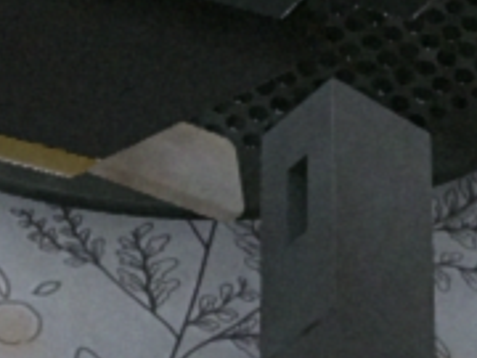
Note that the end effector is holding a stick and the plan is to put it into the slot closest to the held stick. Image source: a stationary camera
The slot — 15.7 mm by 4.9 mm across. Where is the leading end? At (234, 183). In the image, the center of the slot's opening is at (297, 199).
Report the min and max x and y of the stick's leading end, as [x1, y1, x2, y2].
[222, 141, 246, 226]
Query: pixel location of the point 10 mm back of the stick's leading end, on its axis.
(182, 164)
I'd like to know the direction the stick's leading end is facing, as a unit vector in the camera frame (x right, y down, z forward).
[0.78, 0.31, 0.54]
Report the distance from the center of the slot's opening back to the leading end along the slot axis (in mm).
10
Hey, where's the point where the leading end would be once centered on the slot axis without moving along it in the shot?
(246, 170)
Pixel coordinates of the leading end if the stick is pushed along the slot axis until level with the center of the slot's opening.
(286, 213)
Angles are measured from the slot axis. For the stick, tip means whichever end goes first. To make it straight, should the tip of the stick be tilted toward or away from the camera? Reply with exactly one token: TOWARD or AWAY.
TOWARD
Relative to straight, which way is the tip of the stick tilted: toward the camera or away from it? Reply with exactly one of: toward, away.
away
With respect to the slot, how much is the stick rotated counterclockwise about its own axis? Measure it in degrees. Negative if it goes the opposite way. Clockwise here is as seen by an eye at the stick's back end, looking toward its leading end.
-2
